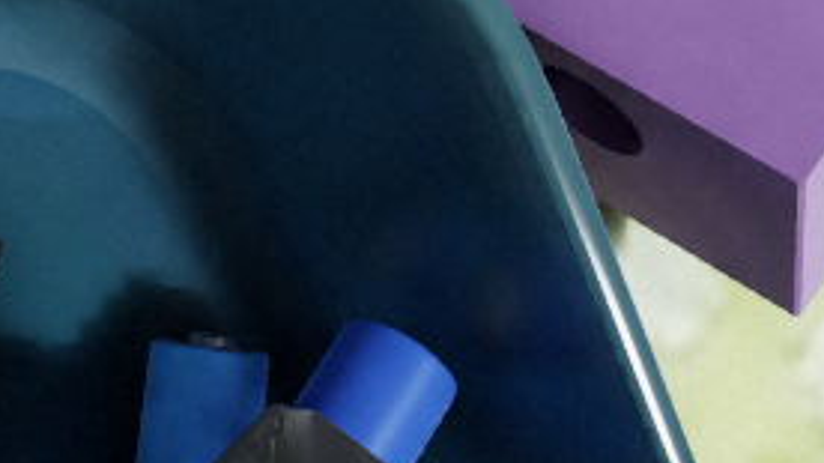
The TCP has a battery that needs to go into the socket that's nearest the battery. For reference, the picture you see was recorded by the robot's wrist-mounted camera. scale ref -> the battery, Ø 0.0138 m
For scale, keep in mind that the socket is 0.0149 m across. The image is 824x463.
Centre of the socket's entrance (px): (587, 111)
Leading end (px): (408, 346)
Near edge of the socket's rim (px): (601, 92)
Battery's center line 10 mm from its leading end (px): (360, 423)
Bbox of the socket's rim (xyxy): [531, 65, 643, 156]
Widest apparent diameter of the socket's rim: 137 px
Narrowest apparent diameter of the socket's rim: 45 px
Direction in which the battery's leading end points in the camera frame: [0.48, -0.82, 0.30]
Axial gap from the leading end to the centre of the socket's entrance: 33 mm
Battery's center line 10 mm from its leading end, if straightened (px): (352, 421)
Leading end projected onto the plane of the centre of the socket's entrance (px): (588, 104)
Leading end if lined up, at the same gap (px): (408, 350)

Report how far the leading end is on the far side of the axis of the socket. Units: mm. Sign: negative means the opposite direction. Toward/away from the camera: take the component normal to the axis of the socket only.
-2

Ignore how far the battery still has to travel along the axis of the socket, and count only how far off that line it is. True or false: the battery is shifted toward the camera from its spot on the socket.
True

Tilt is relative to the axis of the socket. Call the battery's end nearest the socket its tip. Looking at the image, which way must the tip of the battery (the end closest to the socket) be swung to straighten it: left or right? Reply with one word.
right

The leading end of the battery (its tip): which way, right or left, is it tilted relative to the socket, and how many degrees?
Left, 4.6°

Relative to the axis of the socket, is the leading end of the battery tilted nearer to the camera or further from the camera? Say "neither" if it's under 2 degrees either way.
Further

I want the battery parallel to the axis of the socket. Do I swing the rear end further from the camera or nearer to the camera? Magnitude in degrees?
Further, 11.5 degrees
